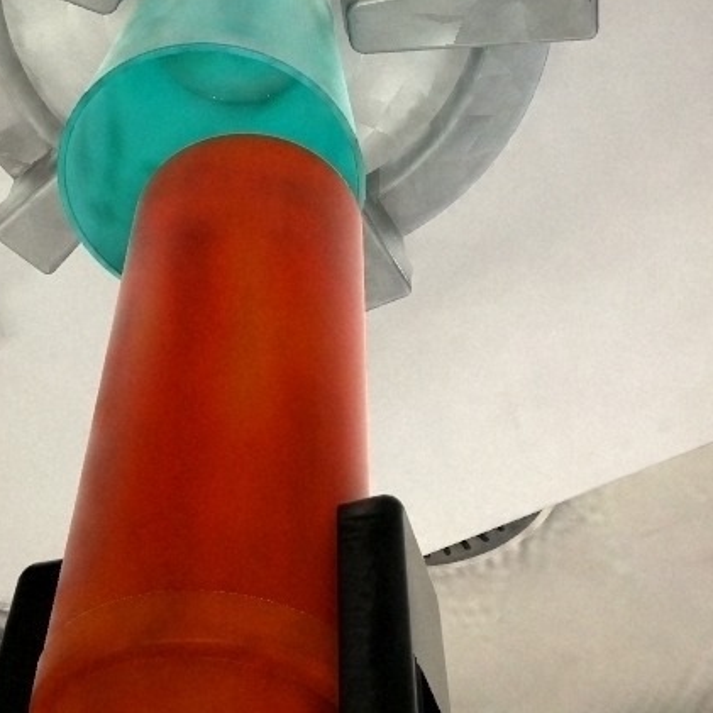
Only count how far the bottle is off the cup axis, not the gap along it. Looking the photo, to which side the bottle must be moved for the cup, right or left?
Left

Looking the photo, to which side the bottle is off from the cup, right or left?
Right

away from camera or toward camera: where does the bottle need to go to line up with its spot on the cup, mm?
toward camera, 4.4 mm

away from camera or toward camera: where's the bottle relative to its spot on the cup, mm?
away from camera, 4.4 mm
